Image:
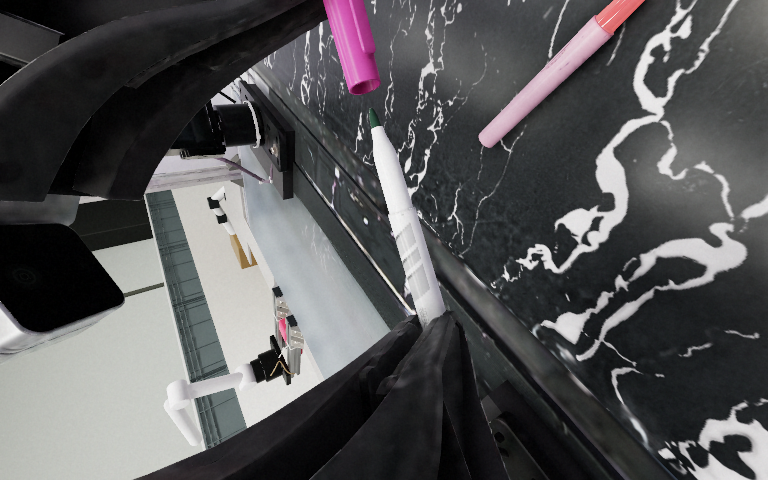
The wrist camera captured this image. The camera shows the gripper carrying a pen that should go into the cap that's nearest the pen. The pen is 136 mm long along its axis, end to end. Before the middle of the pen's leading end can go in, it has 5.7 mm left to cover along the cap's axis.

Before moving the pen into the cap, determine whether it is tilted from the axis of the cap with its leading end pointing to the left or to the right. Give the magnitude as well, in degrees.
Left, 1°
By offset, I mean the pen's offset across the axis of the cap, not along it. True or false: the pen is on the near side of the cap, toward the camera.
False
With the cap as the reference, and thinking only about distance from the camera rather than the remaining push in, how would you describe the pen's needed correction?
Closer to the camera
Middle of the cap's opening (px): (365, 87)
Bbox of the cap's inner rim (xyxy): [351, 80, 378, 93]
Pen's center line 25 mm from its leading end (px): (392, 179)
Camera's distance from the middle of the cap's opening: 11.5 cm
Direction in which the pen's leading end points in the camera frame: [-0.29, -0.95, -0.10]
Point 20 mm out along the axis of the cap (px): (381, 147)
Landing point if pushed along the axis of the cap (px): (366, 91)
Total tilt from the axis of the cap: 2°
